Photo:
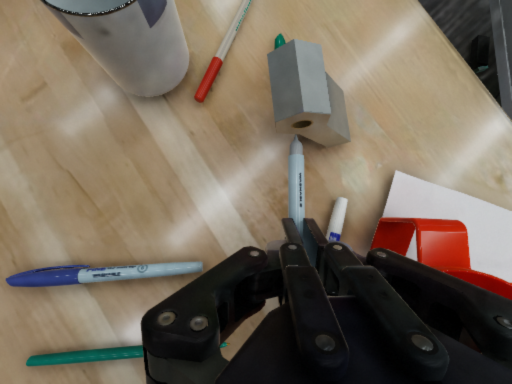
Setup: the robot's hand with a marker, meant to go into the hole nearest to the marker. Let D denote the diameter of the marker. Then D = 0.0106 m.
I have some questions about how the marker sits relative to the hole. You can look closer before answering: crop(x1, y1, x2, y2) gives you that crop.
crop(250, 80, 350, 180)
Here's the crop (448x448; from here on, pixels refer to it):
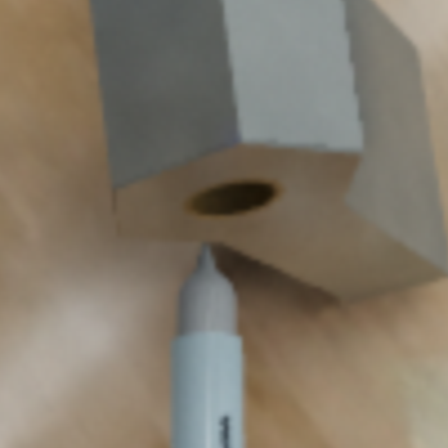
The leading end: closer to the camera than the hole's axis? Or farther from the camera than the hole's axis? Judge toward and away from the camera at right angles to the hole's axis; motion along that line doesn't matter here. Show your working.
Leading end at (205, 244), hole at (233, 199)
Gap along the axis ≈ 4.0 mm
Pushed straight in, it lands at (201, 219)
Its miss has a component of 14.4 px farther from the camera
Scale that way ≈ 2.4 px/mm
Offset = 14.4 / 2.4 = 6.0 mm
Answer: farther
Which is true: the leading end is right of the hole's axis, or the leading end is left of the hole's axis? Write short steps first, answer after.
Leading end at (205, 244), hole at (233, 199)
Gap along the axis ≈ 4.0 mm
Pushed straight in, it lands at (201, 219)
Its miss has a component of 33.5 px left
Scale that way ≈ 6.97 px/mm
Offset = 33.5 / 6.97 = 4.8 mm
Answer: left
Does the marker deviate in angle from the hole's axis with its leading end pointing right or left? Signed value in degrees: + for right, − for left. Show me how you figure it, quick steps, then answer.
Leading end at (205, 244)
20 mm back along its center line: (205, 376)
If it were straight, that would be at (221, 375)
The difference has a component of 15.8 px left
At about 6.92 px/mm, that's 15.8 / 6.92 = 2.3 mm
Its tail end leans asin(2.3 / 20) = 7° that way, so its leading end points right
Answer: 7
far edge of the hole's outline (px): (234, 214)
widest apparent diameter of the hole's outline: 87 px
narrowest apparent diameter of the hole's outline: 30 px
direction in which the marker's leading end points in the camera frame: [0.01, -0.99, 0.12]
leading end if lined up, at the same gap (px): (236, 225)
